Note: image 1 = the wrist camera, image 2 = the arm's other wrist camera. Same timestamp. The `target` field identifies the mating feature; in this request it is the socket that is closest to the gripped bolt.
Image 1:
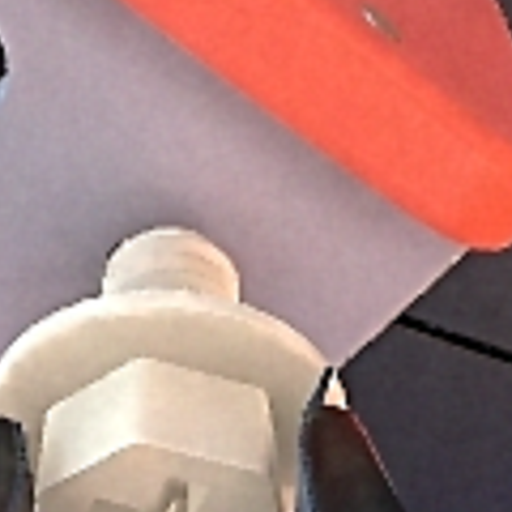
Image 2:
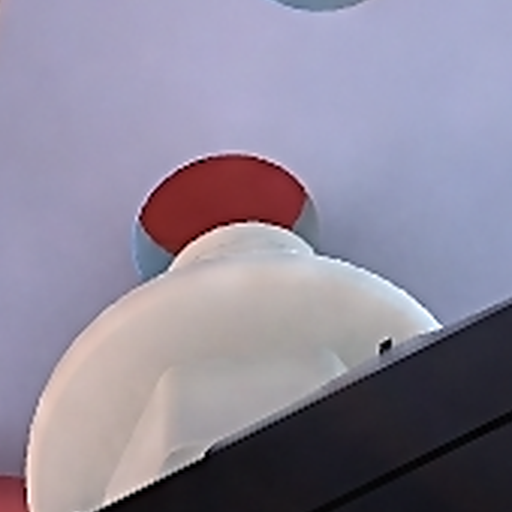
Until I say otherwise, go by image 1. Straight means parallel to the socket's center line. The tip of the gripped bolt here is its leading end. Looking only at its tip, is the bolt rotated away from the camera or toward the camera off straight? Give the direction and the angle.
Toward the camera, 3°

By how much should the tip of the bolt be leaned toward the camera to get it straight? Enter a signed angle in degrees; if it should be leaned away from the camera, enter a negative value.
-3°

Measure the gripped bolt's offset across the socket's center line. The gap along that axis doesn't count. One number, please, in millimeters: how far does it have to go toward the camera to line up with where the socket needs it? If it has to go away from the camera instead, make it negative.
-4 mm

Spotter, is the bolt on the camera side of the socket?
Yes

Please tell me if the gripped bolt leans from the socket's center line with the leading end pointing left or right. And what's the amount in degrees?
Left, 1°

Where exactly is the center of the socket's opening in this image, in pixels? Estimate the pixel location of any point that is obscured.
[166, 287]

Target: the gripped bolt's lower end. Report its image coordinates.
[167, 270]

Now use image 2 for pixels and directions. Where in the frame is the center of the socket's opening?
[227, 238]

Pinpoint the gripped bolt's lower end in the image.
[246, 285]

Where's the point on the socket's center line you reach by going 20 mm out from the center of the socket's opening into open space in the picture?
[246, 369]

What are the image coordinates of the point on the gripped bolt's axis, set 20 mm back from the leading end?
[258, 413]

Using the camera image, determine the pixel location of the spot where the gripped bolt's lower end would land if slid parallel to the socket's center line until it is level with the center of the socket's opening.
[244, 273]

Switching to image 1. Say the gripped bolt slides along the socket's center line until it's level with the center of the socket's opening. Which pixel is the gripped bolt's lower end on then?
[168, 260]
